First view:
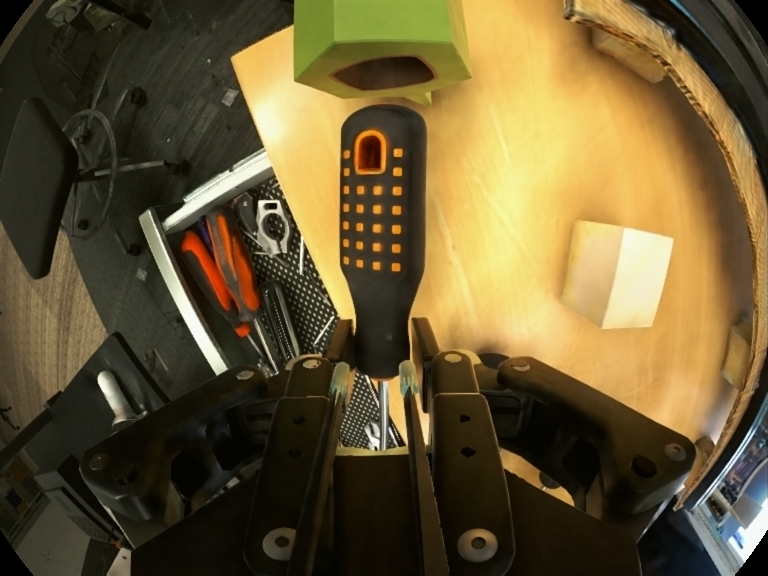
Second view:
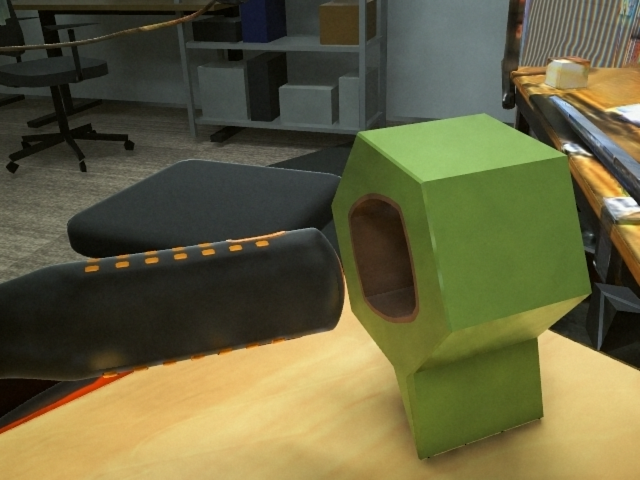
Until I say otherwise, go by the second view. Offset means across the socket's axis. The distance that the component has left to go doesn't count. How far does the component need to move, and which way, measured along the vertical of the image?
2.1 mm toward the top
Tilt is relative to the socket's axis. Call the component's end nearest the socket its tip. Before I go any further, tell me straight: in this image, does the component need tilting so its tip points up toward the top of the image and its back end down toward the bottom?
Yes
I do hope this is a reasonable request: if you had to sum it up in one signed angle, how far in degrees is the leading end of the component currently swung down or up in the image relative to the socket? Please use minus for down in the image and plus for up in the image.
-2.7°
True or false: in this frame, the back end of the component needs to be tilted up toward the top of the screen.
False
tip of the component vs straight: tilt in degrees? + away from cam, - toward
-2.5°
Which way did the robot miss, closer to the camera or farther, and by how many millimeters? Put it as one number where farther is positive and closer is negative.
+1.6 mm
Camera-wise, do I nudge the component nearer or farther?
nearer
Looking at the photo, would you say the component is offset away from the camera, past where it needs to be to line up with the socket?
Yes
